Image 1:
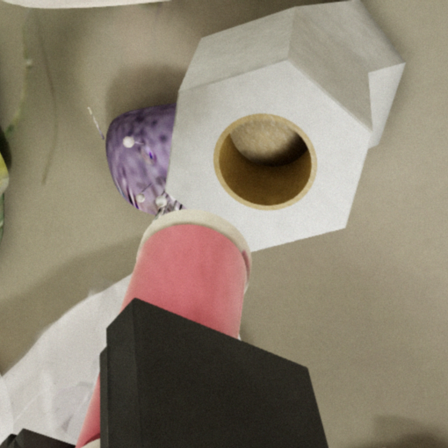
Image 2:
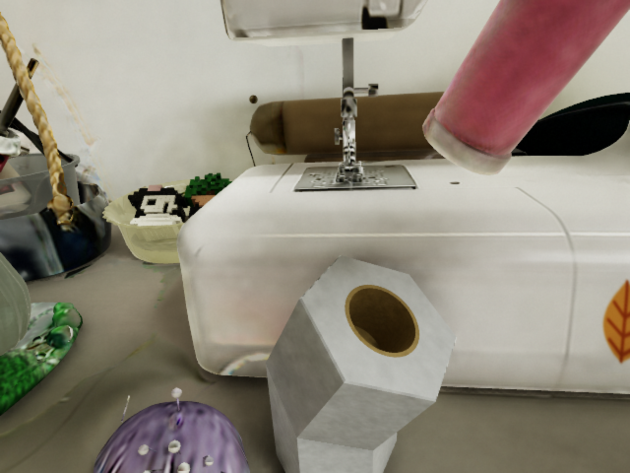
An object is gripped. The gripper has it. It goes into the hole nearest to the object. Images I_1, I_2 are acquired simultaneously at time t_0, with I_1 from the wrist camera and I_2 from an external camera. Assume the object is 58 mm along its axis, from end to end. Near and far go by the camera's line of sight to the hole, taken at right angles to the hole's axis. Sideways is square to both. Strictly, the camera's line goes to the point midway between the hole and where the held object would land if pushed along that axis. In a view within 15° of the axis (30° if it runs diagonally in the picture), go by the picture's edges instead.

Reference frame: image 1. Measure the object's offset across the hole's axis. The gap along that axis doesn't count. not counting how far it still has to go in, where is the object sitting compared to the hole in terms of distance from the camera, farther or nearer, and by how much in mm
nearer, 5.6 mm

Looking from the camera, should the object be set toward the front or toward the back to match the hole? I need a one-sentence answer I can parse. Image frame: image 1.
It should be set toward the back.

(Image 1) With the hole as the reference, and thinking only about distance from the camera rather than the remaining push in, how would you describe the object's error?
Closer to the camera than the target

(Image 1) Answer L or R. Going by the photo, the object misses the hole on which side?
L

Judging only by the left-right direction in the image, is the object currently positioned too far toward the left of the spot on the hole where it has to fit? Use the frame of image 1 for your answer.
Yes

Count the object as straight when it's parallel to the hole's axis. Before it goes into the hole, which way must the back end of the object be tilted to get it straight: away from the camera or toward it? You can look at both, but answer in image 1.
The back end must be tilted 2° toward the camera.

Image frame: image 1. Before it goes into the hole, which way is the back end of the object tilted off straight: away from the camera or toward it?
The back end is tilted 2° away from the camera.

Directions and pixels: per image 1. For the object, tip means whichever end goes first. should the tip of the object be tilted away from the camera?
yes
